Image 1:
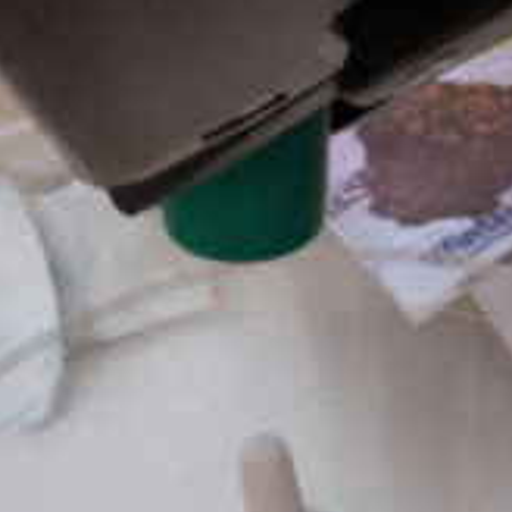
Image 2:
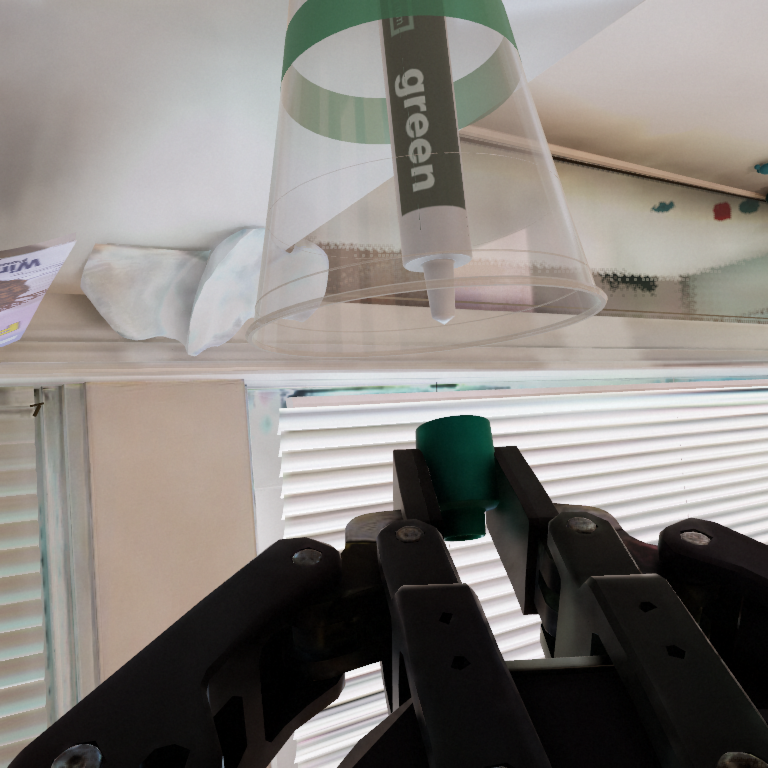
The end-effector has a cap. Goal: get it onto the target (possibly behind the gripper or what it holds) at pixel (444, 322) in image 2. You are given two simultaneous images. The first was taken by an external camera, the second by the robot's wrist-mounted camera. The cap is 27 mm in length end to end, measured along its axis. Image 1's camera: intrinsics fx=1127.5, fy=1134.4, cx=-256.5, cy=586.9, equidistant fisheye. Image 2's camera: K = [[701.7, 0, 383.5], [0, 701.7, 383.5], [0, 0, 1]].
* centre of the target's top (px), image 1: (259, 437)
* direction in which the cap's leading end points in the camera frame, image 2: [-0.06, -0.93, 0.36]
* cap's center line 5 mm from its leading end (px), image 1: (243, 173)
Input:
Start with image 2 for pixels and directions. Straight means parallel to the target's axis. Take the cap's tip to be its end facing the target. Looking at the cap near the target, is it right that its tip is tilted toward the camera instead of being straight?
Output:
No
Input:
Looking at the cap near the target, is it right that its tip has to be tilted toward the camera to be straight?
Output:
Yes
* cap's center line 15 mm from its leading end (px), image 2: (457, 485)
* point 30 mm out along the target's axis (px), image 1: (194, 184)
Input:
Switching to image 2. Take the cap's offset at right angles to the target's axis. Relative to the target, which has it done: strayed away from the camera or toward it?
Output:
toward
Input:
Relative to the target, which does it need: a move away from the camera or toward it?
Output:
away
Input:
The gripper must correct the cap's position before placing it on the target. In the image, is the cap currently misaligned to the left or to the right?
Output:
To the left
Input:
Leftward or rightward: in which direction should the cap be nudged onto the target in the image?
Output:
Rightward
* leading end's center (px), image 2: (452, 425)
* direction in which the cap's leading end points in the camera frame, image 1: [0.28, 0.67, 0.68]
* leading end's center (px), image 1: (245, 218)
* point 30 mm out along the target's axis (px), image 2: (456, 440)
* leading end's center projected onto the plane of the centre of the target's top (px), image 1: (298, 445)
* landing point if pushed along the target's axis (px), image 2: (441, 318)
